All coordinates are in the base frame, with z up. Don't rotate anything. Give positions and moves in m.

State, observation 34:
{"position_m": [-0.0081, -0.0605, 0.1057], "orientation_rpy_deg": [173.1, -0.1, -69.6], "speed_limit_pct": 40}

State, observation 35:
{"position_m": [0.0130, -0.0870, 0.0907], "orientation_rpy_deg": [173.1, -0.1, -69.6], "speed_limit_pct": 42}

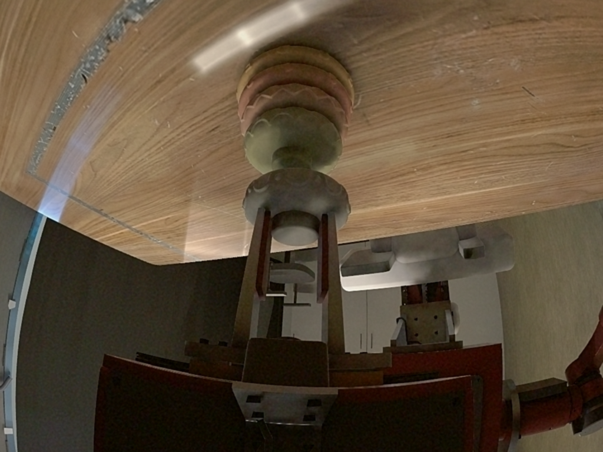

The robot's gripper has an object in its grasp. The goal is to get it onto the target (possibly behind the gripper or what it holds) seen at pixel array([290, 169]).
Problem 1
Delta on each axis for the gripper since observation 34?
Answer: [0.0211, -0.0265, -0.0150]
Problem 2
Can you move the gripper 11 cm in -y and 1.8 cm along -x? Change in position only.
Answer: [-0.0180, -0.1100, 0.0000]
